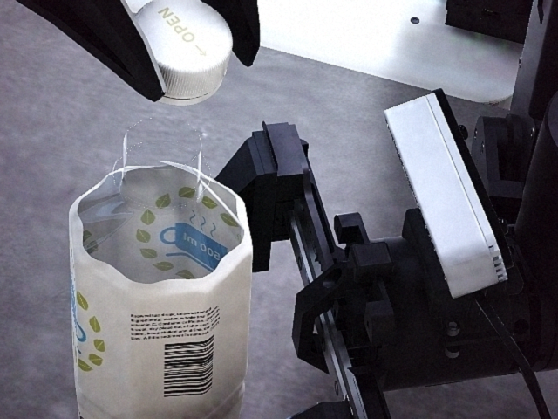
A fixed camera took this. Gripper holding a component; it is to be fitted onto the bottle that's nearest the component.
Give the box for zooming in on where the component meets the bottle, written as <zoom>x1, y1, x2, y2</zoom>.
<zoom>60, 0, 320, 260</zoom>
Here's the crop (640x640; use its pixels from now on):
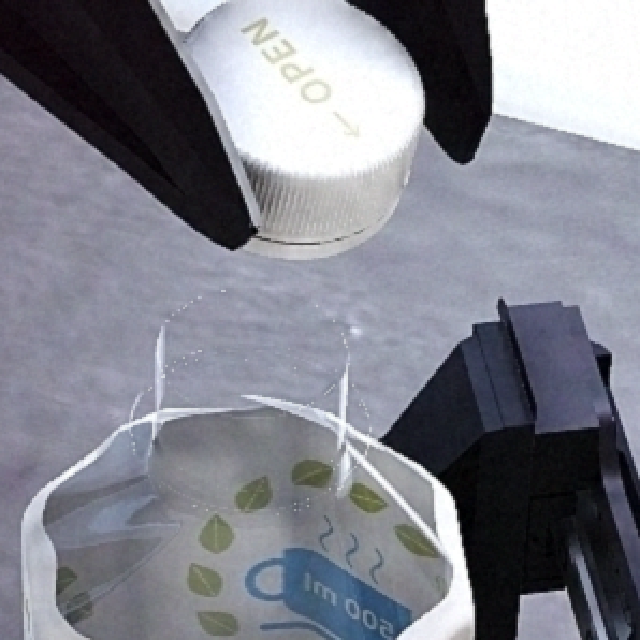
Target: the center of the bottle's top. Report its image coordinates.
(252, 350)
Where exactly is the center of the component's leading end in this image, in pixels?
(281, 161)
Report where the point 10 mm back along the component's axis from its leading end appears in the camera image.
(295, 109)
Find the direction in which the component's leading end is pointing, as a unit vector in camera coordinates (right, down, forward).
[-0.22, 0.54, 0.81]
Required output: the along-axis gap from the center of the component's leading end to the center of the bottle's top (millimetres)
31.9
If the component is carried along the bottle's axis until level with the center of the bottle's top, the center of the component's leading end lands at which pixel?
(274, 354)
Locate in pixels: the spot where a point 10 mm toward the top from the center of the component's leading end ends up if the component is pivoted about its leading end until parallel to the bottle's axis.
(284, 96)
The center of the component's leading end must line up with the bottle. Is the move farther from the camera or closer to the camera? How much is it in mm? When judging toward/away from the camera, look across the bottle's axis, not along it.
0.6 mm farther
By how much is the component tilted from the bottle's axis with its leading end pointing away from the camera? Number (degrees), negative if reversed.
11.3
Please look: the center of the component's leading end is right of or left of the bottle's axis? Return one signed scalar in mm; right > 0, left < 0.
2.8
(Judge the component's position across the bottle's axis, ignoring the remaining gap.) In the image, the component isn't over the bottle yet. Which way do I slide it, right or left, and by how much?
Left, 2.8 mm
